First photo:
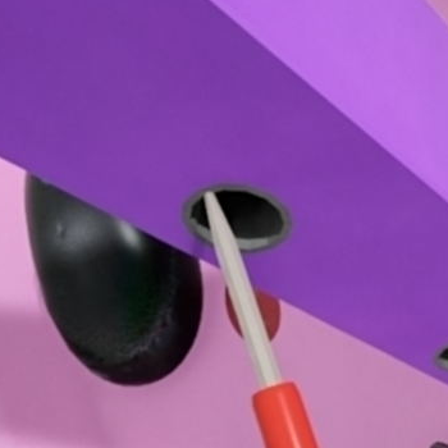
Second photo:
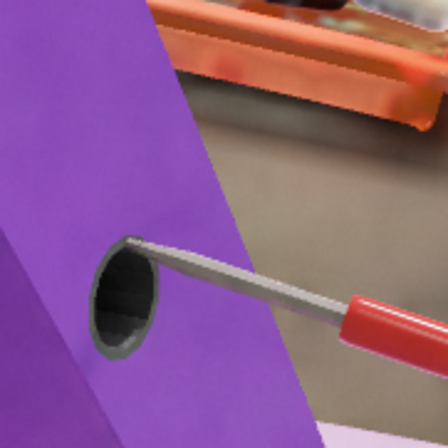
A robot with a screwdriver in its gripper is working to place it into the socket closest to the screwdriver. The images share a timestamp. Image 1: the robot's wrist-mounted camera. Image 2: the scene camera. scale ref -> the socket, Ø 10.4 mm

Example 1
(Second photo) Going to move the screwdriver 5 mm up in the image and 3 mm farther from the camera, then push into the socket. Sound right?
Not yet. That move goes the wrong way. Tilt the screwdriver's tail end 9 degrees up in the image and 20 degrees closer to the camera, pivoting on its leading end. Move the screwdriver 5 mm down in the image and 3 mm farther from the camera. Then push it straight in.
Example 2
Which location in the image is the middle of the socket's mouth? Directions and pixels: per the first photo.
(237, 221)
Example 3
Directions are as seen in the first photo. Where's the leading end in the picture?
(208, 194)
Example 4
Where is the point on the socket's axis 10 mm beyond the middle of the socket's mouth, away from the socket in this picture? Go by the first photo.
(231, 295)
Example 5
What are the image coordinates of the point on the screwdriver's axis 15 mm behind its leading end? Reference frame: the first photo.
(251, 324)
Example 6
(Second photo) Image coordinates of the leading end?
(127, 243)
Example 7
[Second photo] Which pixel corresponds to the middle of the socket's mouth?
(125, 297)
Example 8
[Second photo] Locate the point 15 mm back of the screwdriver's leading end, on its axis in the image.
(275, 293)
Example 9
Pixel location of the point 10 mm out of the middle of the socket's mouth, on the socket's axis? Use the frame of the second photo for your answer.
(213, 314)
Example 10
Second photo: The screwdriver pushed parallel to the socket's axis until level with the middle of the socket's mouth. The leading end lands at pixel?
(117, 241)
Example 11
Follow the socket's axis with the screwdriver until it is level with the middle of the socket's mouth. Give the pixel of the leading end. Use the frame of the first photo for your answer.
(209, 186)
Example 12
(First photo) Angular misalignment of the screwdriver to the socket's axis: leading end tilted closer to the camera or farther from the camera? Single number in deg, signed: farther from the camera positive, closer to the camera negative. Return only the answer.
-9
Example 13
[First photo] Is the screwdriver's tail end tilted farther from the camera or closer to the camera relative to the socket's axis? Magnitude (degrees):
9 degrees farther
